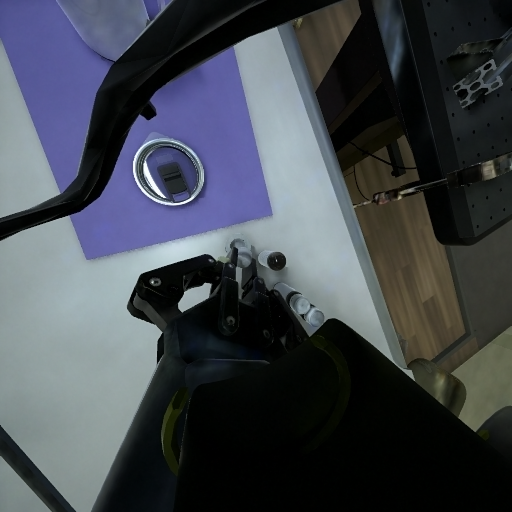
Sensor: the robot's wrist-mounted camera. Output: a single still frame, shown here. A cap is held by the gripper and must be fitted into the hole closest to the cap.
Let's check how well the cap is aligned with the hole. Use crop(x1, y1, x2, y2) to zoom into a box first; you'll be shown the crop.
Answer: crop(180, 210, 280, 310)
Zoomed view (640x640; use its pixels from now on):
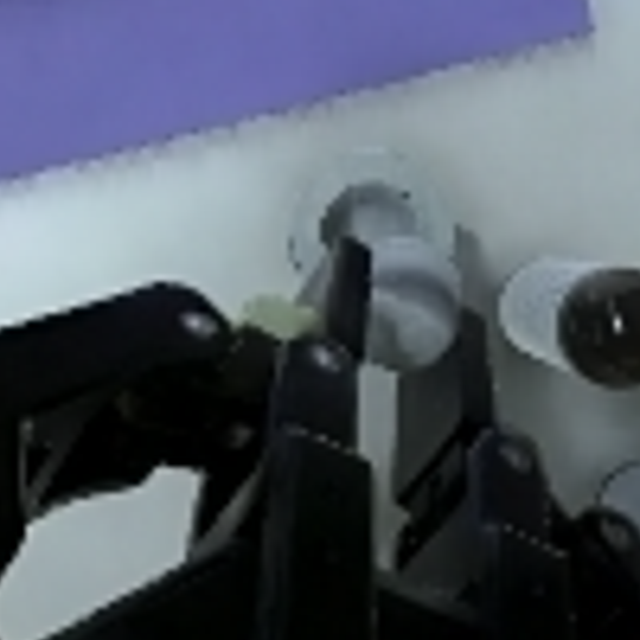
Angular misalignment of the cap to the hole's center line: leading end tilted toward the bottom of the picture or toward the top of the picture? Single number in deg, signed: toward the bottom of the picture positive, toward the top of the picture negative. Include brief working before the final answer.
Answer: Leading end at (404, 285)
10 mm back along its center line: (402, 315)
If it were straight, that would be at (411, 288)
The difference has a component of 26.5 px toward the bottom of the picture
At about 5.58 px/mm, that's 26.5 / 5.58 = 4.7 mm
Its tail end leans asin(4.7 / 10) = 28° that way, so its leading end points toward the top of the picture
So: -28
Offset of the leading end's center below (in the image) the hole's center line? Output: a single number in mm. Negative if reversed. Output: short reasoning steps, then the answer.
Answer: Leading end at (404, 285), hole at (373, 233)
Gap along the axis ≈ 28.4 mm
Pushed straight in, it lands at (387, 279)
Its miss has a component of 46.1 px toward the bottom of the picture
Scale that way ≈ 4.63 px/mm
Offset = 46.1 / 4.63 = 10.0 mm
So: 10.0
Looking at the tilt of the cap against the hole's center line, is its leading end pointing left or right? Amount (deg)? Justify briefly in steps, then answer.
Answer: Leading end at (404, 285)
10 mm back along its center line: (402, 315)
If it were straight, that would be at (411, 288)
The difference has a component of 8.0 px left
At about 5.57 px/mm, that's 8.0 / 5.57 = 1.4 mm
Its tail end leans asin(1.4 / 10) = 8° that way, so its leading end points right
So: Right, 8 degrees
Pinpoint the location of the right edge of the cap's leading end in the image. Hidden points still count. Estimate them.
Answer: (460, 289)
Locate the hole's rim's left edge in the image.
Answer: (321, 233)
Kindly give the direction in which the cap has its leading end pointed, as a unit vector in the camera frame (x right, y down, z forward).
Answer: [-0.04, -0.53, 0.85]
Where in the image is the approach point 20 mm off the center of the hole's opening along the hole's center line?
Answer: (383, 232)
